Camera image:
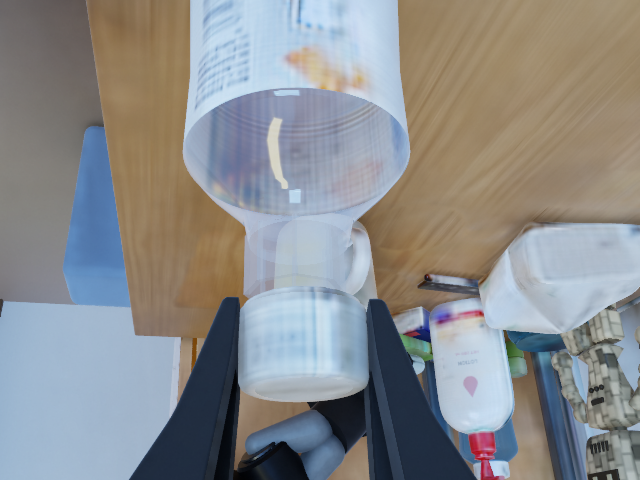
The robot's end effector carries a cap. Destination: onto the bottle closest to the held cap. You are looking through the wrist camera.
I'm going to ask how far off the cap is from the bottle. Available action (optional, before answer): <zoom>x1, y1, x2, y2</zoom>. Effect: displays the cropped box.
<zoom>210, 220, 410, 420</zoom>
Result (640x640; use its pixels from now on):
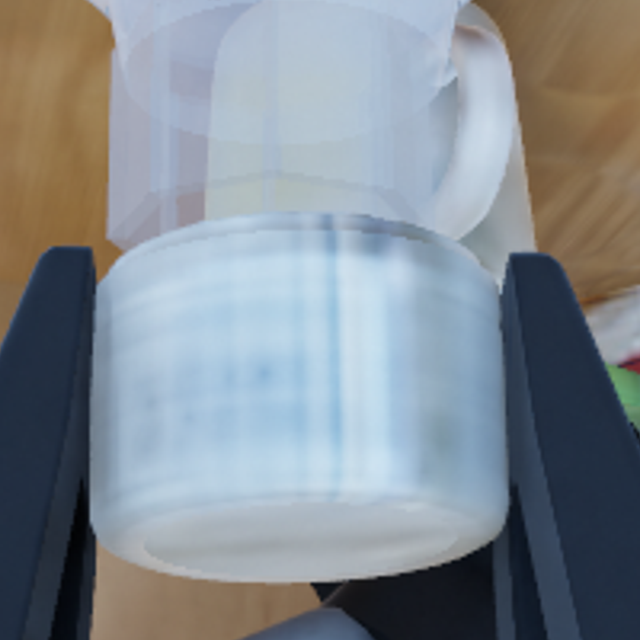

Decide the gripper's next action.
Move the cap 1.7 mm to the left and 1.8 mm further from the camera. Then push it straight on.
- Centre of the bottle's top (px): (271, 236)
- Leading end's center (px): (295, 275)
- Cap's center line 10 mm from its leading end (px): (298, 410)
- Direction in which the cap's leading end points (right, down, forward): [-0.03, -0.90, 0.44]
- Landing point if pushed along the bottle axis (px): (294, 226)
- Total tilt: 1°
